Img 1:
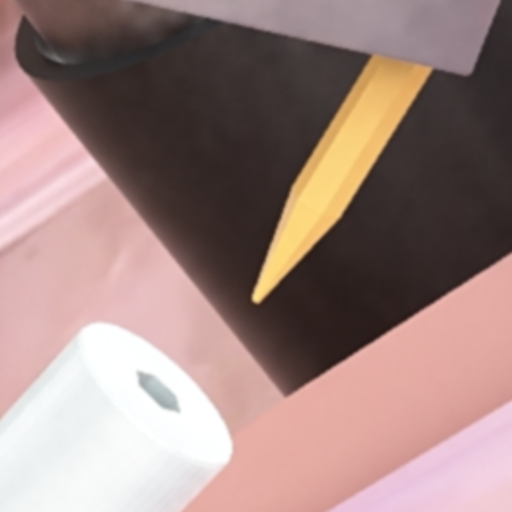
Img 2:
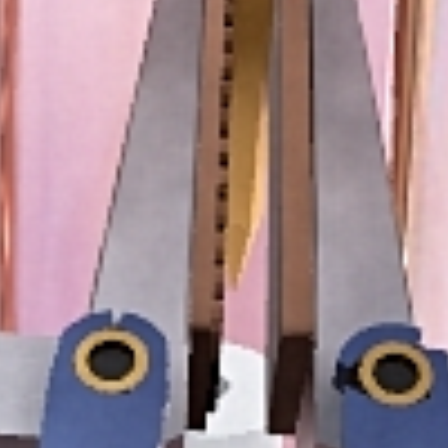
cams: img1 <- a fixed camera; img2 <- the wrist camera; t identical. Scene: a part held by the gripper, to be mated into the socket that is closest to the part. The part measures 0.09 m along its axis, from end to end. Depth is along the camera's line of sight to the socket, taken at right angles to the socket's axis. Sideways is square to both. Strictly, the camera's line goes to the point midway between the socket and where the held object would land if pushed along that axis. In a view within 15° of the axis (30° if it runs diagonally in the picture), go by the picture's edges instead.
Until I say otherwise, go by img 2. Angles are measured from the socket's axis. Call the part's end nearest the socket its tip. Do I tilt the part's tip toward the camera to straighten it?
Yes.

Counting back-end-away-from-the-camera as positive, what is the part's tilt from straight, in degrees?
-12 degrees

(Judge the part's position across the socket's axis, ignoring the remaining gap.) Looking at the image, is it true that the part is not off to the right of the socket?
No

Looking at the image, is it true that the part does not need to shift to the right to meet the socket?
Yes
